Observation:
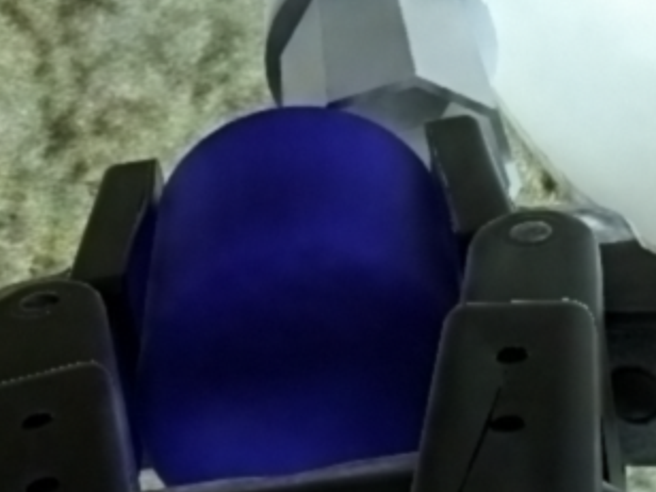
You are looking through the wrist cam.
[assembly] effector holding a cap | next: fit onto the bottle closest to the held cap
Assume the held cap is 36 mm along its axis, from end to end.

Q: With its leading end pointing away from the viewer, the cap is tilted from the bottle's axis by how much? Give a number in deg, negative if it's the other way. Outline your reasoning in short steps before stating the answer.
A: If it were straight, the cap would be seen about 35° from end-on
It's seen about 34° from end-on
Its back end leans 35 - 34 = 1° toward the viewer, so its leading end points away from the viewer
=> 1
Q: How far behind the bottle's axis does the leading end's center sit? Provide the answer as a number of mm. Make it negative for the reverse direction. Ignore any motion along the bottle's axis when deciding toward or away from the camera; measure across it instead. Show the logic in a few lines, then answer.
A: Leading end at x=300, y=235, bottle at x=405, y=182
Gap along the axis ≈ 7.7 mm
Pushed straight on, it lands at x=298, y=200
Its miss has a component of 3.9 px away from the viewer
Scale that way ≈ 6.64 px/mm
Offset = 3.9 / 6.64 = 0.6 mm
=> 0.6
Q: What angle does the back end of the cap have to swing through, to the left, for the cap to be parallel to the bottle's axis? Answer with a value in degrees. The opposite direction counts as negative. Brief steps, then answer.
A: Leading end at x=300, y=235
30 mm back along its center line: x=306, y=401
If it were straight, that would be at x=312, y=406
The difference has a component of 5.5 px to the left
At about 9.69 px/mm, that's 5.5 / 9.69 = 0.6 mm
Its back end leans asin(0.6 / 30) = 1° that way, so its leading end points to the right
=> -1
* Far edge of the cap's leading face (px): x=318, y=355
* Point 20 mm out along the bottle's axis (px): x=424, y=277
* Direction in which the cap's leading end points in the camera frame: [-0.02, -0.34, 0.94]
